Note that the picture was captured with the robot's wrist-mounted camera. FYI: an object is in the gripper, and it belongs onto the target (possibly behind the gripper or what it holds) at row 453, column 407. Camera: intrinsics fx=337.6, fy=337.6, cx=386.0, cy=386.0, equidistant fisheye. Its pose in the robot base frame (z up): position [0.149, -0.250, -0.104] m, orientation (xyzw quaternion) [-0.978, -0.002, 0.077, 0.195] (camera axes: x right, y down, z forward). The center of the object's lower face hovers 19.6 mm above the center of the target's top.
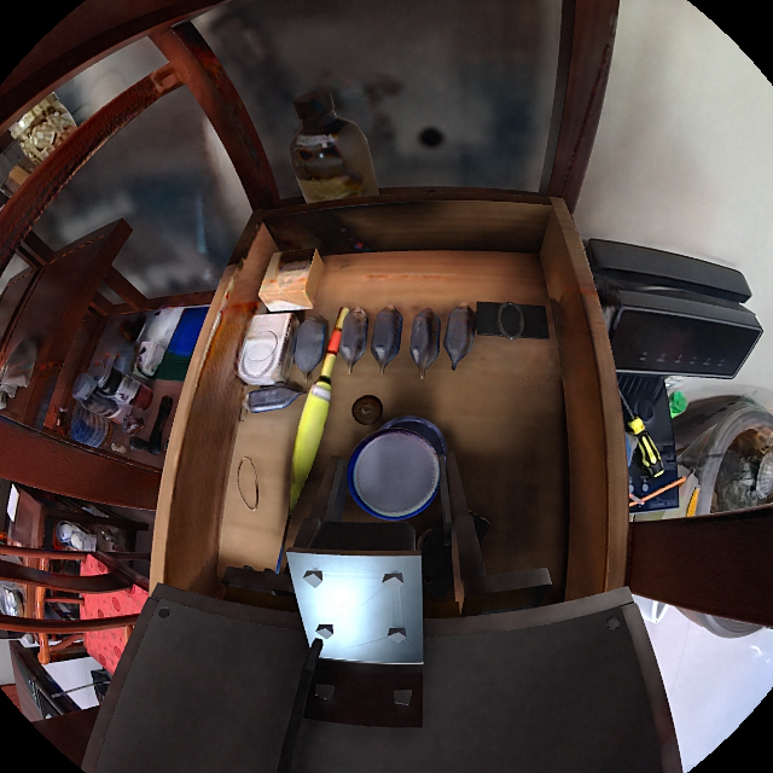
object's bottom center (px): [393, 474]
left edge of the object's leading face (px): [348, 474]
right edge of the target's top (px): [448, 451]
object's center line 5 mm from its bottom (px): [392, 472]
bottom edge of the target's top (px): [408, 493]
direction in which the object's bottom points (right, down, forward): [0.11, 0.46, 0.88]
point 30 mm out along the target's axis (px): [402, 441]
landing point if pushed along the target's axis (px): [398, 479]
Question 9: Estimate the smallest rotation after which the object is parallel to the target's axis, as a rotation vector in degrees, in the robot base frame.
[5, -2, 0]
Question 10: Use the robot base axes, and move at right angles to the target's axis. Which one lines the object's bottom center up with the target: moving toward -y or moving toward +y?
+y
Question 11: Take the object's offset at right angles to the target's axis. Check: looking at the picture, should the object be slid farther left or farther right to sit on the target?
Farther right
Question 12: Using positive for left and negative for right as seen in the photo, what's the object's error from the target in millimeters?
+5.5 mm
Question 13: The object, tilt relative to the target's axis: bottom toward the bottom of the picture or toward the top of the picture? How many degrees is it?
4.7 degrees down
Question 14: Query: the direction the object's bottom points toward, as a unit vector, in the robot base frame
[-0.03, -0.08, -1.00]
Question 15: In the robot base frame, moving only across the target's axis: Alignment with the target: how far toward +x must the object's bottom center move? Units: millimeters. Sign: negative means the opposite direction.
5.0
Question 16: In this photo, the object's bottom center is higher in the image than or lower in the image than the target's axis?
lower
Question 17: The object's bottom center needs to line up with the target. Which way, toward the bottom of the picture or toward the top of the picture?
up
